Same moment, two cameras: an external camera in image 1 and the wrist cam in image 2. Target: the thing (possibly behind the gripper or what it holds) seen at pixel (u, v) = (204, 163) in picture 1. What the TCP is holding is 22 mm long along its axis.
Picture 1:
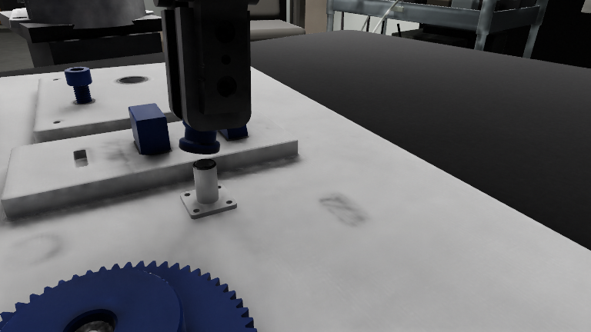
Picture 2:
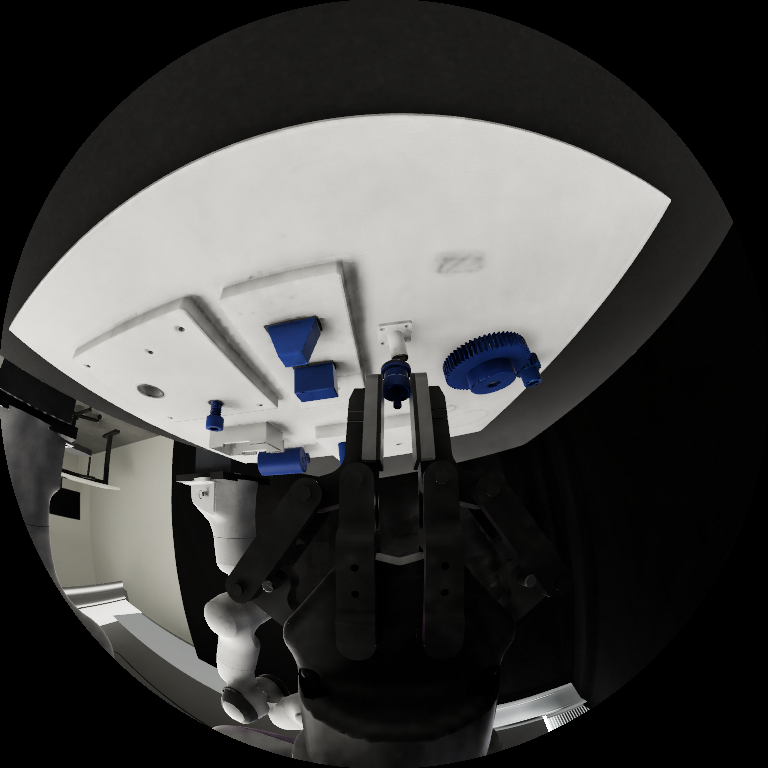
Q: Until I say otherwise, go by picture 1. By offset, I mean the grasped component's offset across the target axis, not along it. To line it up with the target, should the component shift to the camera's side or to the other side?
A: the camera's side

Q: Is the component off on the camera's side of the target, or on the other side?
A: the other side

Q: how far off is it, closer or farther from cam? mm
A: farther, 2.7 mm

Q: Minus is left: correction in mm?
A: 1.3 mm

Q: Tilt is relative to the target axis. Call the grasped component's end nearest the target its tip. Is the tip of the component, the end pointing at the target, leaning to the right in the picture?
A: No

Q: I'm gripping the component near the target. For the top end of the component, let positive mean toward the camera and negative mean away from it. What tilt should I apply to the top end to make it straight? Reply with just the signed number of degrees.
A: 11
